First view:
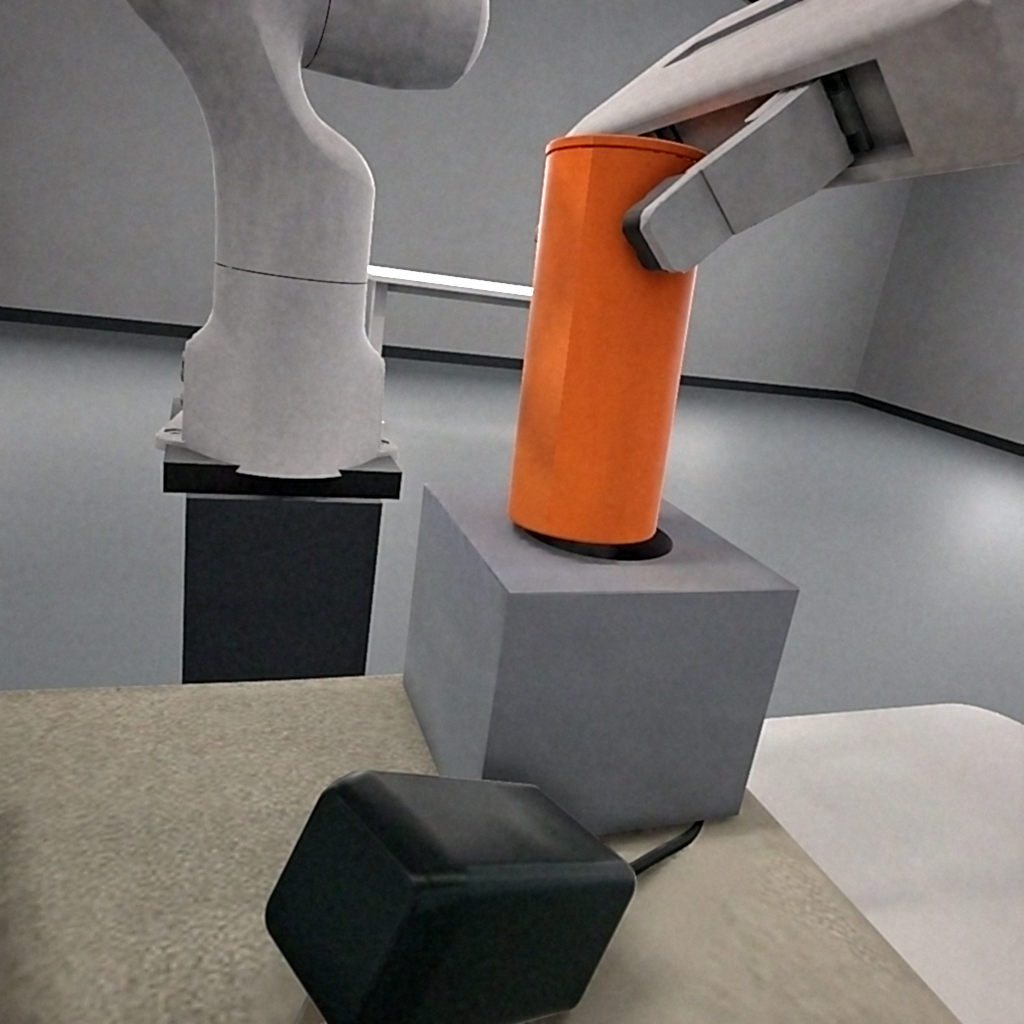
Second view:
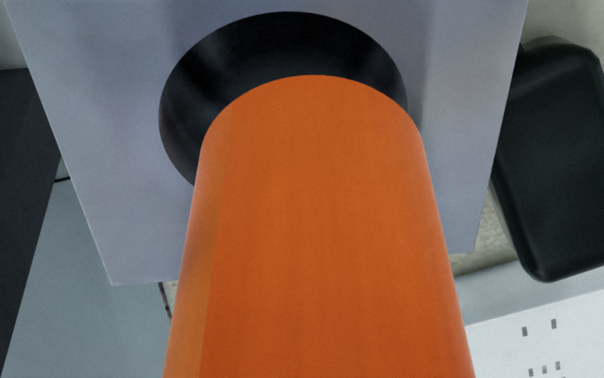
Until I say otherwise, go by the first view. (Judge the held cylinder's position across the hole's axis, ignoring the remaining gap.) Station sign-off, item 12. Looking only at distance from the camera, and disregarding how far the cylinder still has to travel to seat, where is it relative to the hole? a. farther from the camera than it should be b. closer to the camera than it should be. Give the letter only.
b
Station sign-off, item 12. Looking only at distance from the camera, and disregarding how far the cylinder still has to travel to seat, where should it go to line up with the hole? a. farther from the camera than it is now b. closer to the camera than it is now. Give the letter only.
a
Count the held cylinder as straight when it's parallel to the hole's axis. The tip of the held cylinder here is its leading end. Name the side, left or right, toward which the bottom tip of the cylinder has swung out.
right
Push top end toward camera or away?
toward
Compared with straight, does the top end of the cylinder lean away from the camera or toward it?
away
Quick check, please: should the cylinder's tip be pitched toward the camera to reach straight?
No
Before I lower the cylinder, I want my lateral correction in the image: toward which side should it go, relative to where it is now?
The right.
